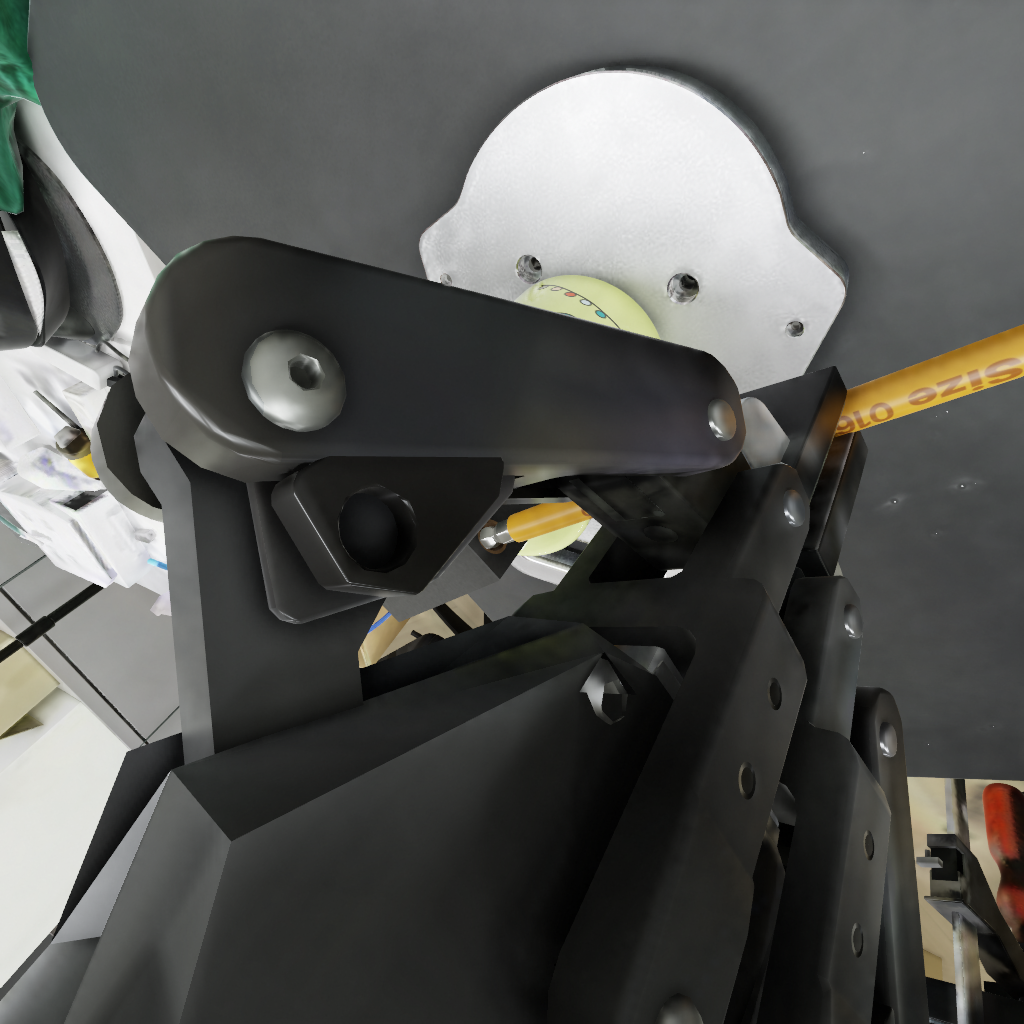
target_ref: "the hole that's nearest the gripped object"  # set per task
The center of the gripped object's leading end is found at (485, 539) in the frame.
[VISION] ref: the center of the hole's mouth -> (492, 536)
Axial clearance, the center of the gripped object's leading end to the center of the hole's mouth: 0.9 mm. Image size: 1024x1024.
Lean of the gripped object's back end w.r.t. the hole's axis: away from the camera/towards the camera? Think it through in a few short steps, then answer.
If it were straight, the gripped object would be seen about 40° from end-on
It's seen about 49° from end-on
Its back end leans 49 - 40 = 9° away from the camera, so its leading end points towards the camera
=> Away
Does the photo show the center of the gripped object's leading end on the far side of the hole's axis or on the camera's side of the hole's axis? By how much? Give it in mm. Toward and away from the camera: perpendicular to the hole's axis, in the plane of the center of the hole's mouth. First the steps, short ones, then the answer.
Leading end at (485, 539), hole at (492, 536)
Gap along the axis ≈ 0.9 mm
Pushed straight in, it lands at (483, 540)
Its miss has a component of 10.1 px towards the camera
Scale that way ≈ 2.68 px/mm
Offset = 10.1 / 2.68 = 3.8 mm
=> 3.8 mm to the camera's side
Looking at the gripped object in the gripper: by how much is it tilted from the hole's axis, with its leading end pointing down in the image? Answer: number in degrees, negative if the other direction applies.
-6
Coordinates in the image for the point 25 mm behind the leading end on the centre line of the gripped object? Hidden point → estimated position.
(555, 514)
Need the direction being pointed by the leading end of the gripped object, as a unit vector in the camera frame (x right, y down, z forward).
[-0.74, 0.28, 0.61]
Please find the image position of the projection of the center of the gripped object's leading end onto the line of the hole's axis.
(494, 535)
